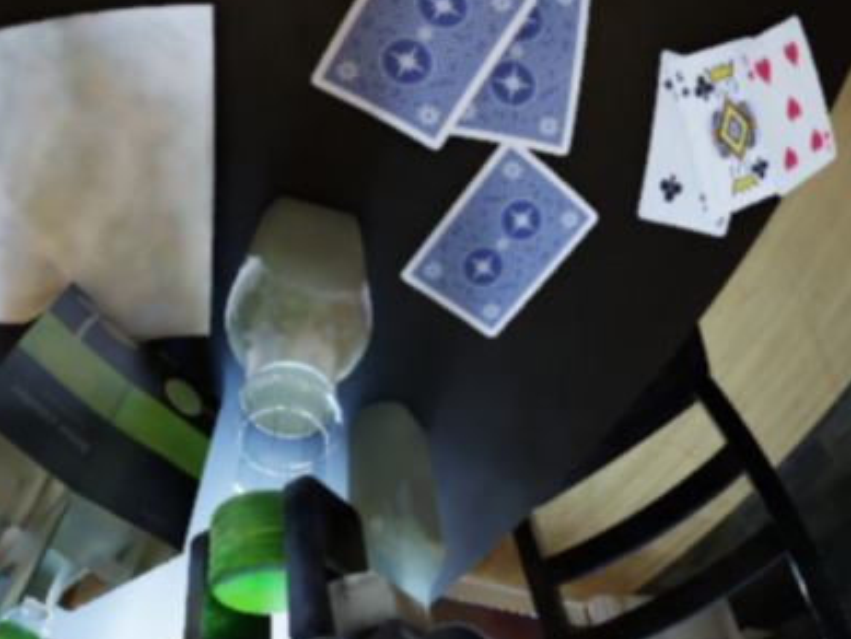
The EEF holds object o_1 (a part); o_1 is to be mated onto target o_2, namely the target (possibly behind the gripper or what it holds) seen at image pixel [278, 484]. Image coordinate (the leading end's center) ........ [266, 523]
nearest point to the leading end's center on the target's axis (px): [276, 495]
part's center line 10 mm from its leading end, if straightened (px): [261, 558]
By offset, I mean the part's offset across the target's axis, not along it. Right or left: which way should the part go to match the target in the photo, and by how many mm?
Right, 1.6 mm
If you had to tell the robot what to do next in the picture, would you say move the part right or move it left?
I'd say move it right.
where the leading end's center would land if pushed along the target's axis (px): [267, 511]
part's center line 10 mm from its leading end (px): [267, 560]
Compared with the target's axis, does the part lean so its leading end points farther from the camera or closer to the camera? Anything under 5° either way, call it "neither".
neither
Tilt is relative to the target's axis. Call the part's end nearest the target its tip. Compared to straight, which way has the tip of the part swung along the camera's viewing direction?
Toward the camera
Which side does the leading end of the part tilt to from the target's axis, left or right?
left
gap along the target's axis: 3.5 mm
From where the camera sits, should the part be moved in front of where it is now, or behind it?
in front
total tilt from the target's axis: 8.6°
